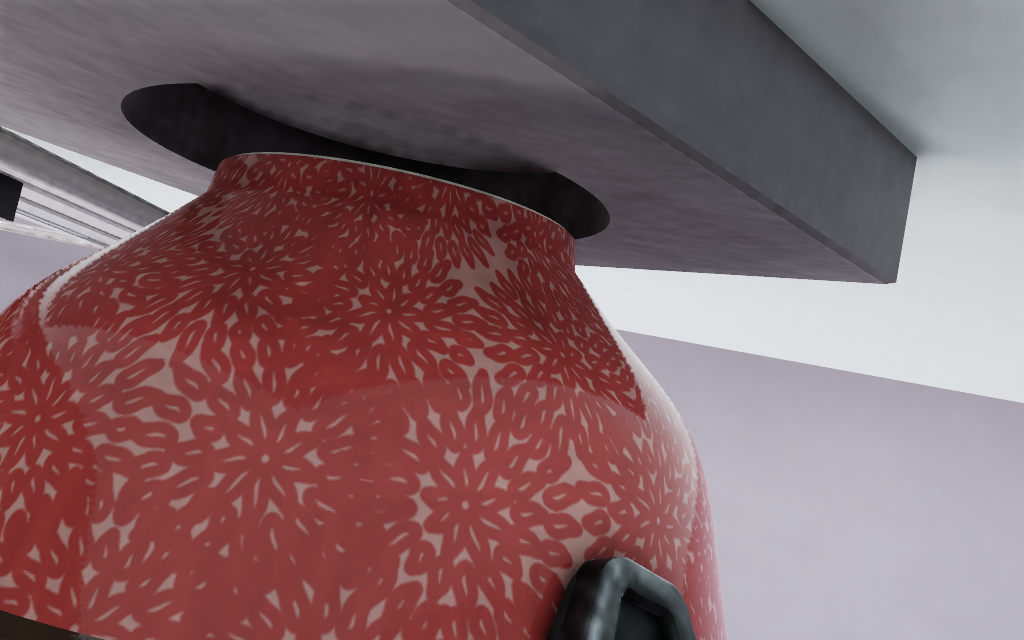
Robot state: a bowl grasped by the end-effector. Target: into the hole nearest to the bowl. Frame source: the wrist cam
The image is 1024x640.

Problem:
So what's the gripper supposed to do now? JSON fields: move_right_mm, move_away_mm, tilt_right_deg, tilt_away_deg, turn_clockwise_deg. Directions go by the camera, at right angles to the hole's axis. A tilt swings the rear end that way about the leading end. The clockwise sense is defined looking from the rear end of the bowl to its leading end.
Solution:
{"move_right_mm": -5.1, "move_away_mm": 4.9, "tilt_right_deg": -1, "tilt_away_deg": -1, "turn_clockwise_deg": 0}
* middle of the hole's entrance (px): (371, 175)
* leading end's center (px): (399, 206)
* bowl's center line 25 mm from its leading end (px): (365, 372)
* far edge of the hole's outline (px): (364, 217)
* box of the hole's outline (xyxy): [120, 83, 608, 241]
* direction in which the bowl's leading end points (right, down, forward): [0.19, -0.98, 0.10]
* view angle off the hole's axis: 78°
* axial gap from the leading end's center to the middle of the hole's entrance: 5 mm
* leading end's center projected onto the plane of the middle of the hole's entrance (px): (406, 177)
